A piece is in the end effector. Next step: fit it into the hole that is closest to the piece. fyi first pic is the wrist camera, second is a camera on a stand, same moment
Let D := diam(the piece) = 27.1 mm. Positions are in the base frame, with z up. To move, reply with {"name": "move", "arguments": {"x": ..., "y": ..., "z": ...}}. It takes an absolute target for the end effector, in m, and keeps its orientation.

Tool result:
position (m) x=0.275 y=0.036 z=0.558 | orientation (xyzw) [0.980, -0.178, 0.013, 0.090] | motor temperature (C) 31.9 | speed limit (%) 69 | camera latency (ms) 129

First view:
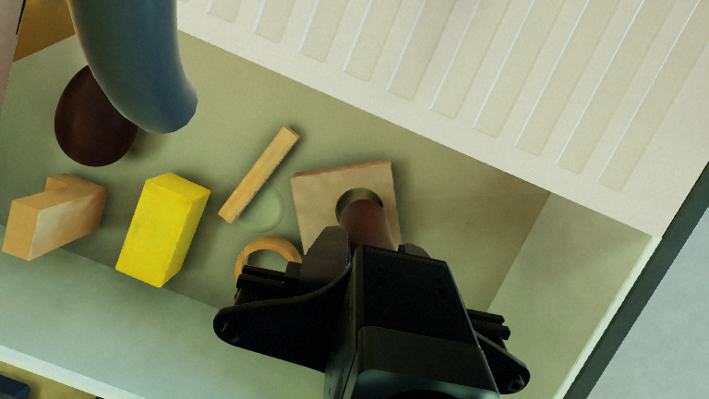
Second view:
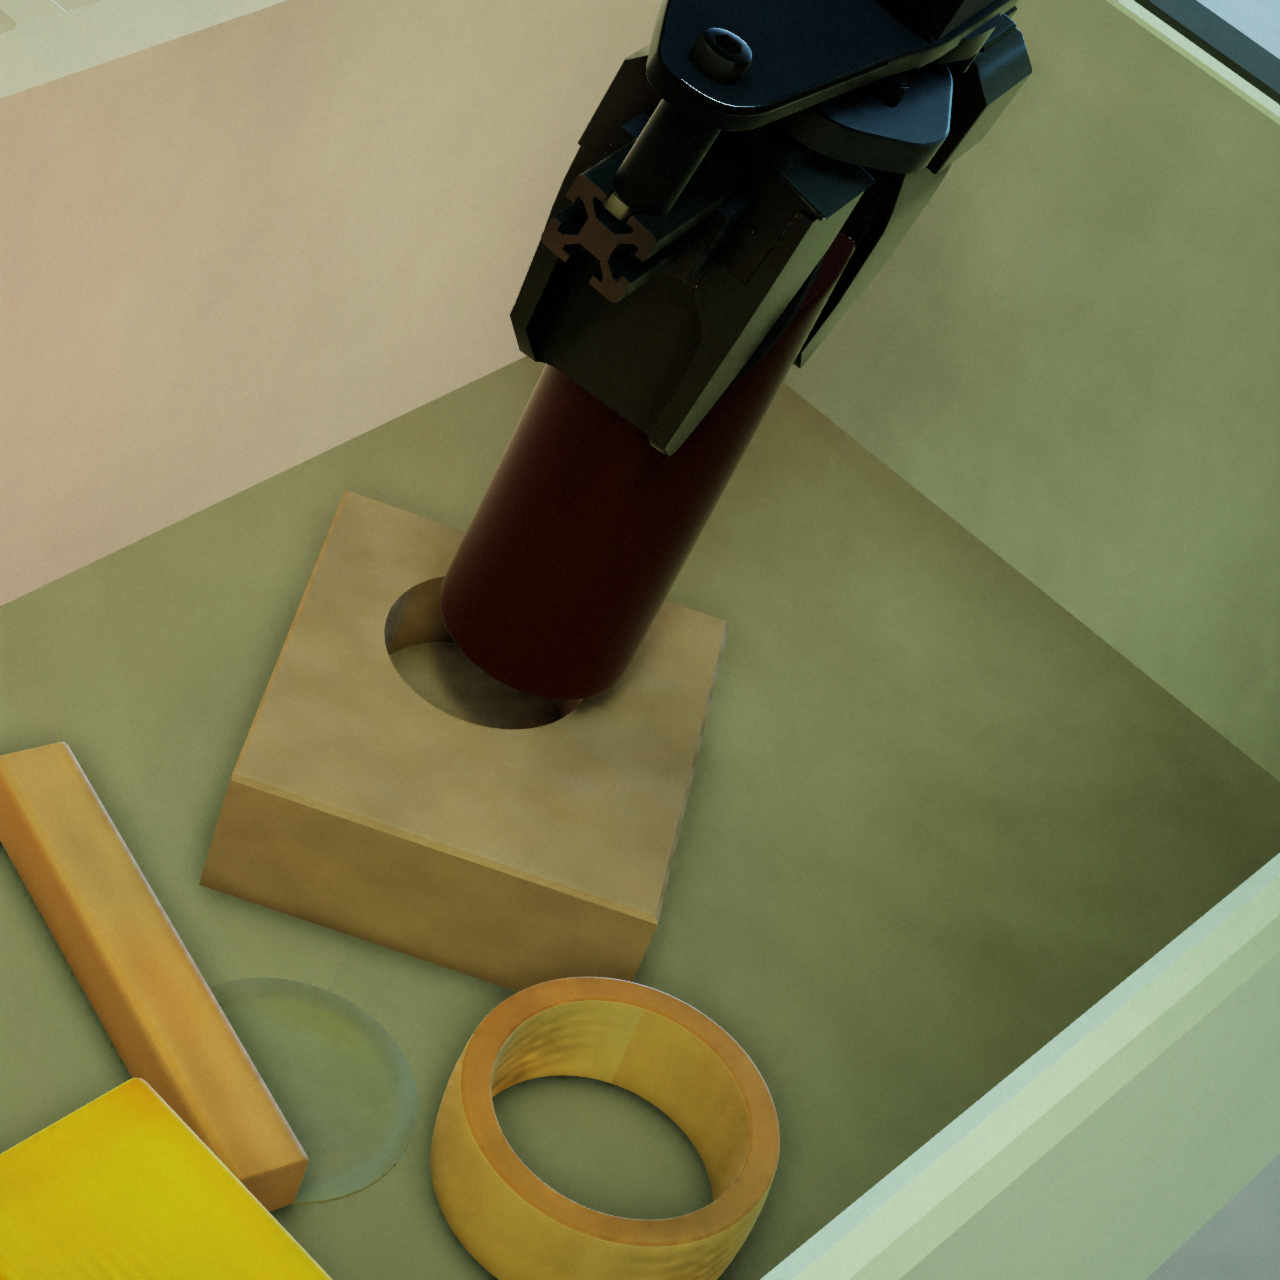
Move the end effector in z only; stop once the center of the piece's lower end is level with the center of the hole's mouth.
{"name": "move", "arguments": {"x": 0.275, "y": 0.036, "z": 0.553}}

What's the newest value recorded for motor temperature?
31.9 C
